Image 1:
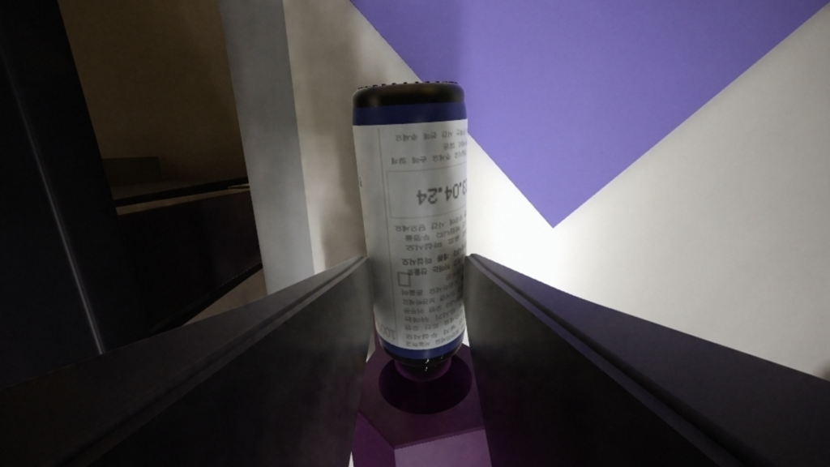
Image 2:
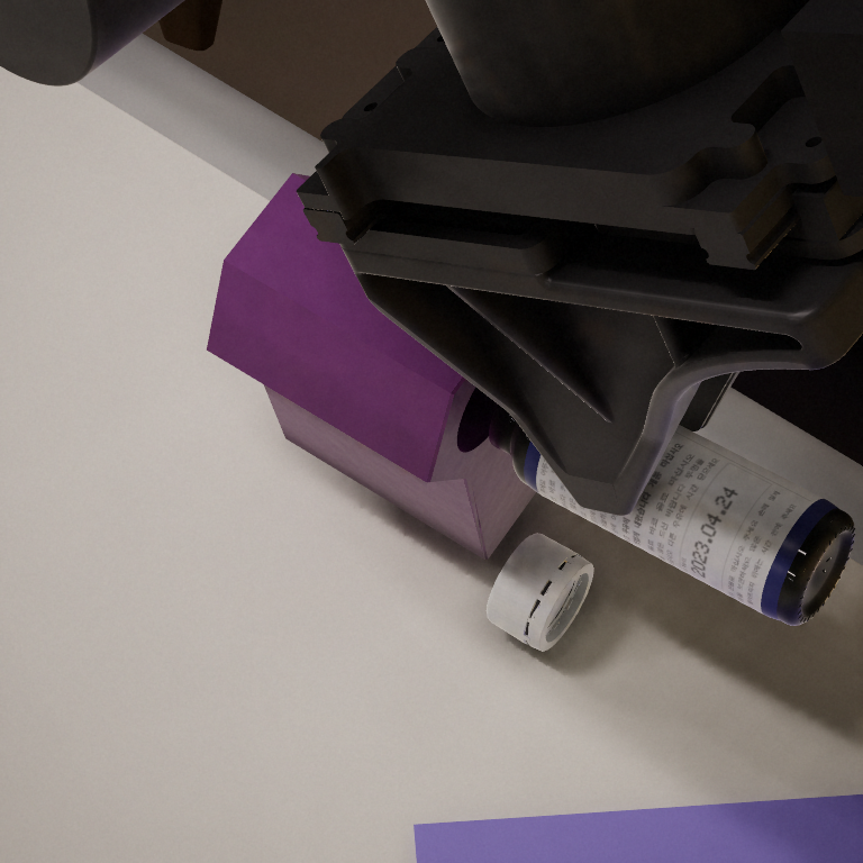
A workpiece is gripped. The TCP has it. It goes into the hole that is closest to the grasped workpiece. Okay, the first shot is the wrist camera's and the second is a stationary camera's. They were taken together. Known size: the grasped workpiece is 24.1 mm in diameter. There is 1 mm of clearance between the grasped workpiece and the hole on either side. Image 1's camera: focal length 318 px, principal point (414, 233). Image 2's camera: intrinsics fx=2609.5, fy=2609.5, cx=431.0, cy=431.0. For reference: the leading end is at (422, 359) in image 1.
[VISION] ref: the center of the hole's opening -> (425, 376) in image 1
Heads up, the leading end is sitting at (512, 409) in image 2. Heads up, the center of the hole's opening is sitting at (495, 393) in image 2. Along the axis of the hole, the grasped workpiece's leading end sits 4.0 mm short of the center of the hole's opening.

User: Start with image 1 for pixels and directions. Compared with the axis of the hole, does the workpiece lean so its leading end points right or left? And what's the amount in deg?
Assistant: Left, 1°

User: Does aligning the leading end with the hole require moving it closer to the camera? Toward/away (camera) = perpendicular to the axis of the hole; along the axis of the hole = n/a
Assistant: Yes

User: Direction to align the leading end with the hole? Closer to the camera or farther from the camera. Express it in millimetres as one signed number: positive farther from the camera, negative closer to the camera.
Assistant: -2.3

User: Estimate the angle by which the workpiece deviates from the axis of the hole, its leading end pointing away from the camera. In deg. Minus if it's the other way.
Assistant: 6

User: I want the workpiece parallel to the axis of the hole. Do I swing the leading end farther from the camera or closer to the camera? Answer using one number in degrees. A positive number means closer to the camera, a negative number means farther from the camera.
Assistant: 6
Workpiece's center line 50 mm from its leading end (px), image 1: (413, 185)
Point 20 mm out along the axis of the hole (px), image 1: (420, 312)
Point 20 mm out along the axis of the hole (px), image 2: (581, 444)
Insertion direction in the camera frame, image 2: [-0.82, -0.49, 0.31]
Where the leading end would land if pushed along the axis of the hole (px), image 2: (495, 399)
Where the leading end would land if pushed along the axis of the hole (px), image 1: (423, 371)

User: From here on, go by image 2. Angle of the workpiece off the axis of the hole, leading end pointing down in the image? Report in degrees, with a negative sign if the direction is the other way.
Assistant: 3

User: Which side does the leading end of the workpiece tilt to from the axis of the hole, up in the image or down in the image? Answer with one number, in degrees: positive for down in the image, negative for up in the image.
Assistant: 3
